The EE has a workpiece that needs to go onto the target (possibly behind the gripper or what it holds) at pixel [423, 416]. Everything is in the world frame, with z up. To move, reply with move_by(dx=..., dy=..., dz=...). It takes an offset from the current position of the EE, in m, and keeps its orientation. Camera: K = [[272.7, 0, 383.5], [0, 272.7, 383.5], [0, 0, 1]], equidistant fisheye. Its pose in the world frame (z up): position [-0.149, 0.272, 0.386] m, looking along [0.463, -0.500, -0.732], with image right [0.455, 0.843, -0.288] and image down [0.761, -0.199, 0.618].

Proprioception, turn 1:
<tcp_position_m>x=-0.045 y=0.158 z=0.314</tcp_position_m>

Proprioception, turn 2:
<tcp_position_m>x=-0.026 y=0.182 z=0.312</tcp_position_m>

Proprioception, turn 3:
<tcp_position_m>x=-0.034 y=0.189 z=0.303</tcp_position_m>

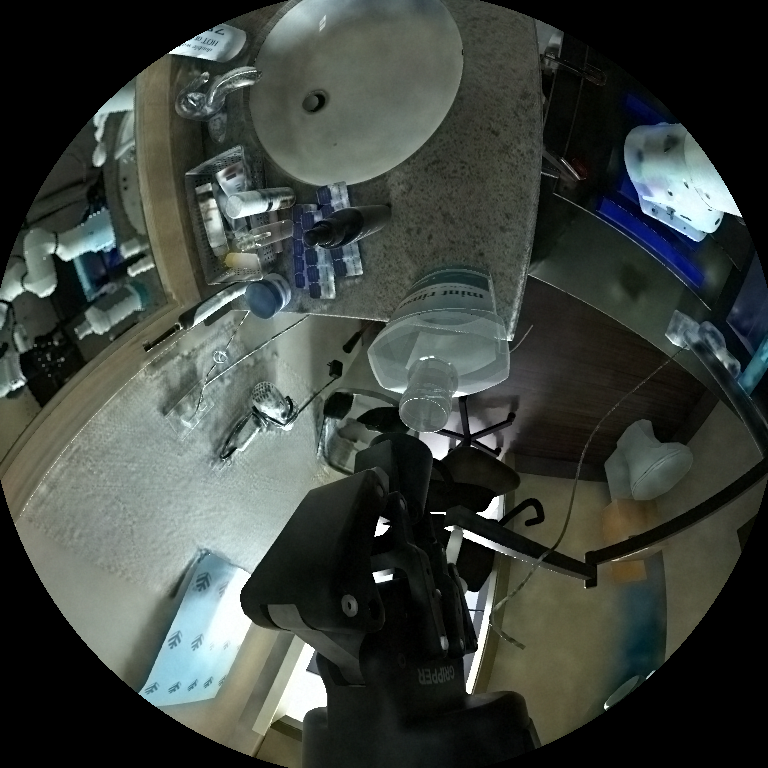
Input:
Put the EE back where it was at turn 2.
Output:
move_by(dx=0.008, dy=-0.007, dz=0.009)
